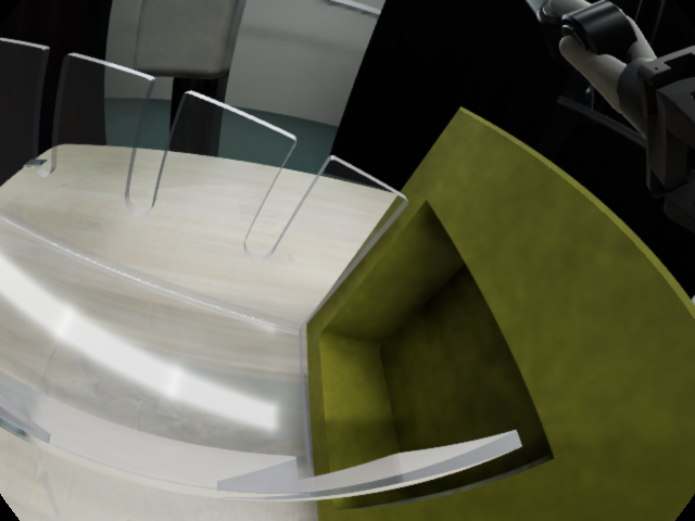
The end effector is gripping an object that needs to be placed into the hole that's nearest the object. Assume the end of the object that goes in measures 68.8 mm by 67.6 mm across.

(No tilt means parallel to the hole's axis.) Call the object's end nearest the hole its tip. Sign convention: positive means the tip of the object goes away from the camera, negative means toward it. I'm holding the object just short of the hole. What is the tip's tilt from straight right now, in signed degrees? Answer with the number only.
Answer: 4
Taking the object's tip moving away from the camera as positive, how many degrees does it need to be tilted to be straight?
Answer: -4°
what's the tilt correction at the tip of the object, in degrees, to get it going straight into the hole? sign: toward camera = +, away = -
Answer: +4°
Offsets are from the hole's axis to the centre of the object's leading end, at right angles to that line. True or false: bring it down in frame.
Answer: True
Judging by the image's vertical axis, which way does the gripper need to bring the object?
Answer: Down
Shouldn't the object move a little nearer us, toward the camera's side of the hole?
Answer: Yes
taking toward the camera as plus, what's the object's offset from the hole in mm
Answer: -3.1 mm
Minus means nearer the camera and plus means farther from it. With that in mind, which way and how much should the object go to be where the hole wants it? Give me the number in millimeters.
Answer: -3.1 mm
